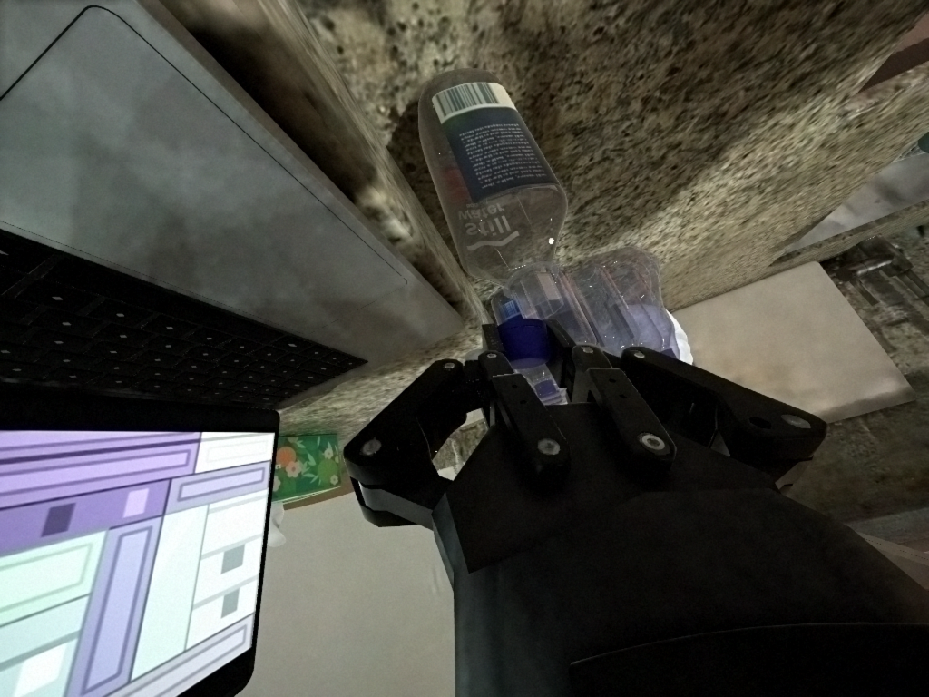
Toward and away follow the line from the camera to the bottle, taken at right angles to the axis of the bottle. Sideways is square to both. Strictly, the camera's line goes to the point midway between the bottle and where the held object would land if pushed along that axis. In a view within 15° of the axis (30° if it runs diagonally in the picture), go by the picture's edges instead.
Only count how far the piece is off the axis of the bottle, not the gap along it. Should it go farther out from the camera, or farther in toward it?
Farther in toward the camera, 3 mm.
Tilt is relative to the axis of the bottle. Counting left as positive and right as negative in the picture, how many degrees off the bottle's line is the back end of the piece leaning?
13°
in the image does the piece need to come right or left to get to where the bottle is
right
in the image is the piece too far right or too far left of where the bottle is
too far left
